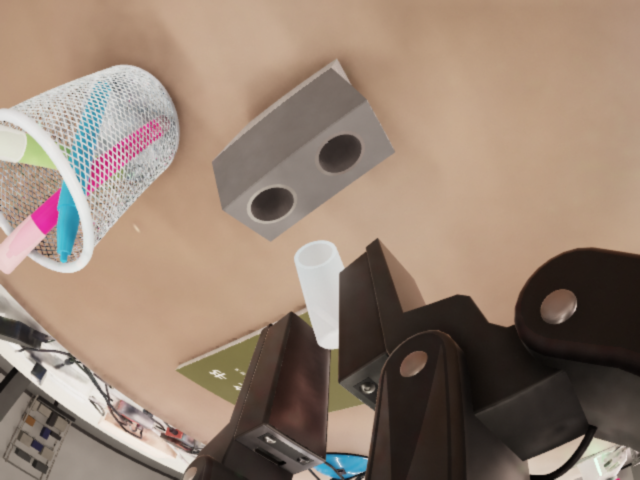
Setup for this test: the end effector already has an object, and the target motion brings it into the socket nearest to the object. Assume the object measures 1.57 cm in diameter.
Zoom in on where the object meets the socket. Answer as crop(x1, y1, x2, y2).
crop(220, 160, 420, 360)
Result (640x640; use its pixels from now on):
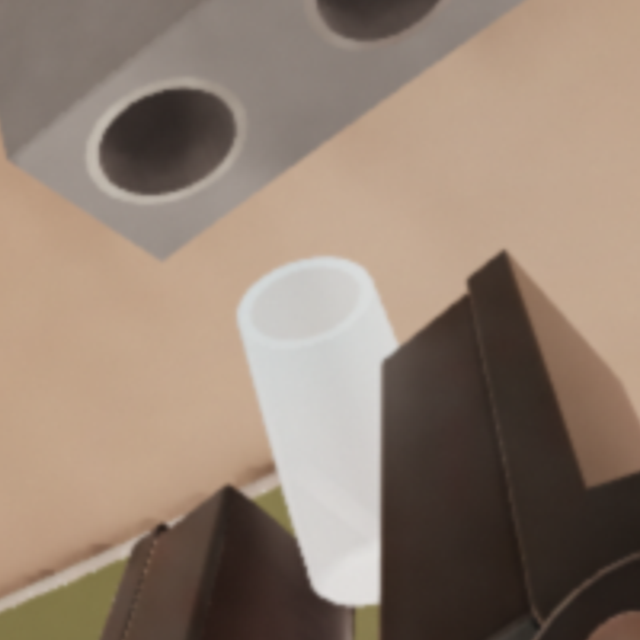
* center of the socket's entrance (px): (167, 143)
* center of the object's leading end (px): (305, 304)
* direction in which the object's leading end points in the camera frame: [-0.26, -0.73, 0.63]
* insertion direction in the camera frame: [-0.36, -0.73, 0.58]
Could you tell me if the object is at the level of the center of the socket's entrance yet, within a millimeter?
no
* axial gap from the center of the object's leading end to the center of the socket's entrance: 26.4 mm
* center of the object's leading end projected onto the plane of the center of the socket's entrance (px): (232, 144)
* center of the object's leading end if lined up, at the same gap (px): (234, 310)
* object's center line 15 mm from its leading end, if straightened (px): (357, 416)
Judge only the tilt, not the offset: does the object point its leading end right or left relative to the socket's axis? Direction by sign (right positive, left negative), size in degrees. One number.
5.3
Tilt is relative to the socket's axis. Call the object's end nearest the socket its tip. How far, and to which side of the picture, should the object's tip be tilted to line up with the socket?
5.3° to the left
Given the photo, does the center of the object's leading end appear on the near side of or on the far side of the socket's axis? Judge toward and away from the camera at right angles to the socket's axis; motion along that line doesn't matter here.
far side
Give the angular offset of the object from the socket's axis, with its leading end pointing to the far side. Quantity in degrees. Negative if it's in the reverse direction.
3.0
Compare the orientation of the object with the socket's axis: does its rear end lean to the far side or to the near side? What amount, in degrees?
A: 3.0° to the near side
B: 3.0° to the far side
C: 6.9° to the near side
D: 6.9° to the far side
A
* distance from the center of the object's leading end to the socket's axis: 8.5 mm
